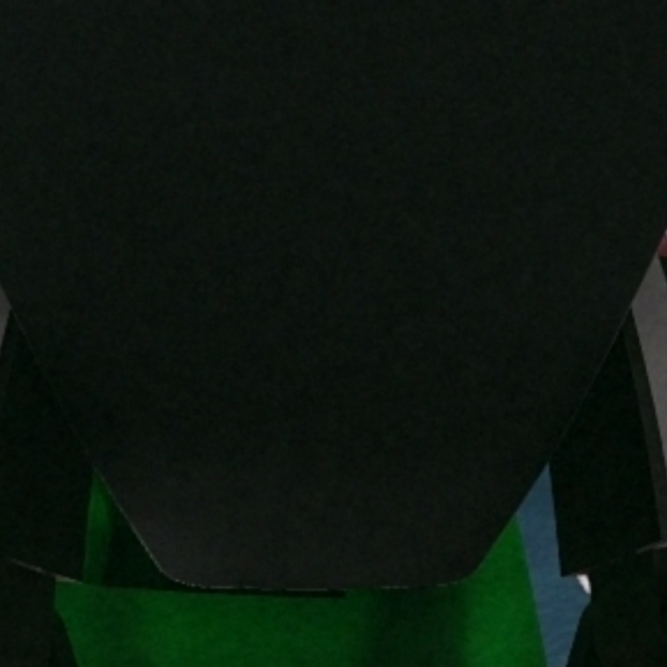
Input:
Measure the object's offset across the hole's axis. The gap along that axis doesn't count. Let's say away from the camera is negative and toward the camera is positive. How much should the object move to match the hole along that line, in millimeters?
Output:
-0.8 mm
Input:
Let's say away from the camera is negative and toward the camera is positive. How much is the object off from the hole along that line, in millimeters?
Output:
+0.8 mm
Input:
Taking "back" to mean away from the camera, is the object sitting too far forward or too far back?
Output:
too far forward
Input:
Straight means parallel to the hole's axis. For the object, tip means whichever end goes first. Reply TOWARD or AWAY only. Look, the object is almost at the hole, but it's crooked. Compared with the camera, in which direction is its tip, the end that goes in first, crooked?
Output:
AWAY
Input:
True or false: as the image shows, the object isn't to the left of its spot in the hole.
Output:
True
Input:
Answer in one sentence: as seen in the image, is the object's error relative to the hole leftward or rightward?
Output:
Its error is rightward.
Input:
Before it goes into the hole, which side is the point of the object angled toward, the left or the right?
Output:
It's angled toward the right.
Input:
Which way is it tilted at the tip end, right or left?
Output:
right
